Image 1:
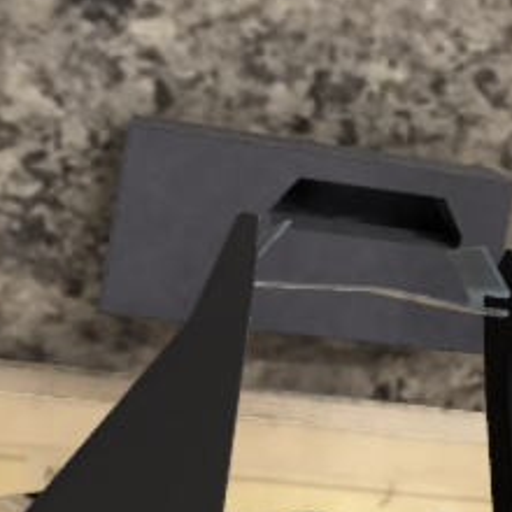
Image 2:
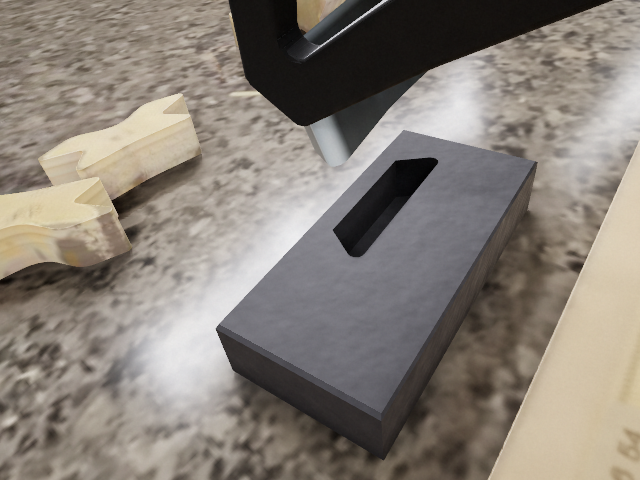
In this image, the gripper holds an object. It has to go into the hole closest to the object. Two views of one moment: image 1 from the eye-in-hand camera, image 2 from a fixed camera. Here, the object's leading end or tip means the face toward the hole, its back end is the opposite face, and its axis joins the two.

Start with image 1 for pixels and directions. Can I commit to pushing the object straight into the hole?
Not yet. Tilt the object's back end 18 deg toward the bottom of the picture, pivoting on its leading end. Shift the object 0.86 cm to the right and 0.19 cm toward the top of the picture. Then push it straight in.
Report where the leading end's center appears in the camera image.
(359, 267)
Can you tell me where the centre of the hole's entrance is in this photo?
(369, 213)
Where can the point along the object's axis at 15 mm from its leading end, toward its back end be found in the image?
(375, 267)
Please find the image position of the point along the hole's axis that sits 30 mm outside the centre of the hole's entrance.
(398, 250)
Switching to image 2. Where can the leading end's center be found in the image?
(376, 106)
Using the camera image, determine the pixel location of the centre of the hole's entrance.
(384, 198)
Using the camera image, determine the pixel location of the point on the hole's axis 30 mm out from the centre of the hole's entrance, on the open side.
(381, 101)
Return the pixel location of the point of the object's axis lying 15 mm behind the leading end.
(353, 41)
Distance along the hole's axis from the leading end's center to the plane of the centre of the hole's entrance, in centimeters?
3.35 cm
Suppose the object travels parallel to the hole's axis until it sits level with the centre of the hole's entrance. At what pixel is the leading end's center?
(381, 219)
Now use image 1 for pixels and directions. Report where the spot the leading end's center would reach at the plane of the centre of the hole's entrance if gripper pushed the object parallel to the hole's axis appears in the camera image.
(332, 222)
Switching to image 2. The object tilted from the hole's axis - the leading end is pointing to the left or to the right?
Right
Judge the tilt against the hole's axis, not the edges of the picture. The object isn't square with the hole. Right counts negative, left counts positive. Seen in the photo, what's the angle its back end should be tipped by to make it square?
-16°
